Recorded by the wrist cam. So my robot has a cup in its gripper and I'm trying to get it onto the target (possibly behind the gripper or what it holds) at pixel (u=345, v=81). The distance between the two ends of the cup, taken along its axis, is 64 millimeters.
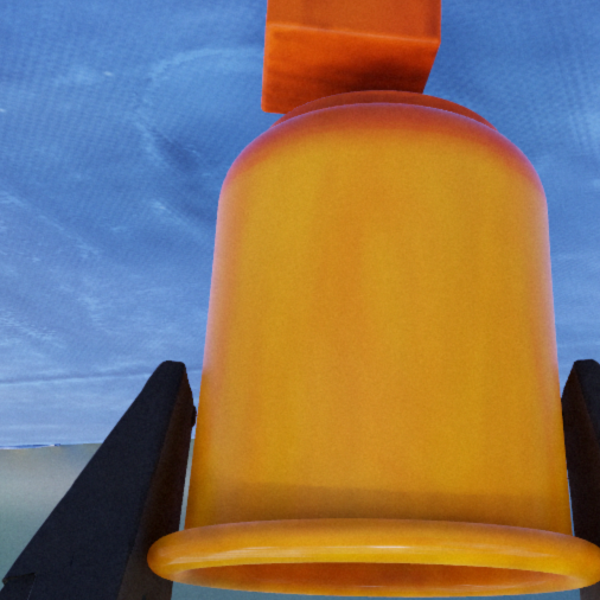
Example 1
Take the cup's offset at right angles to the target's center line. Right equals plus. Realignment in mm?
-6 mm

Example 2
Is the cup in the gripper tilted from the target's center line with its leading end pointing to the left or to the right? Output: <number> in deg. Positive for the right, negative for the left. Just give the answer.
-0.5

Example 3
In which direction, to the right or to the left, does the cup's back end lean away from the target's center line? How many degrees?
right, 0.5 degrees

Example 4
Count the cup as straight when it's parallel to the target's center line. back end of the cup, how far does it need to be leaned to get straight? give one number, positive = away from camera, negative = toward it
+1.7°

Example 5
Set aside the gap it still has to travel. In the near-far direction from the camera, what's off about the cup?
It's too far from the camera.

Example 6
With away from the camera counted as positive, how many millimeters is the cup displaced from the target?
4 mm

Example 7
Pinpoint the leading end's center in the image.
(383, 157)

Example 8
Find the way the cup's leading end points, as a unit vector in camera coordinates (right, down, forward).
[0.02, -0.94, 0.33]

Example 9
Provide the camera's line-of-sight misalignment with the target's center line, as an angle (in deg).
58.0 degrees

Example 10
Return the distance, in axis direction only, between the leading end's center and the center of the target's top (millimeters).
11 mm

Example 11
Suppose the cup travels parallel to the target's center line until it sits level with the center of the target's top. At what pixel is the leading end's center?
(384, 97)

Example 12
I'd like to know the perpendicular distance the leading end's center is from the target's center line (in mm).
8 mm
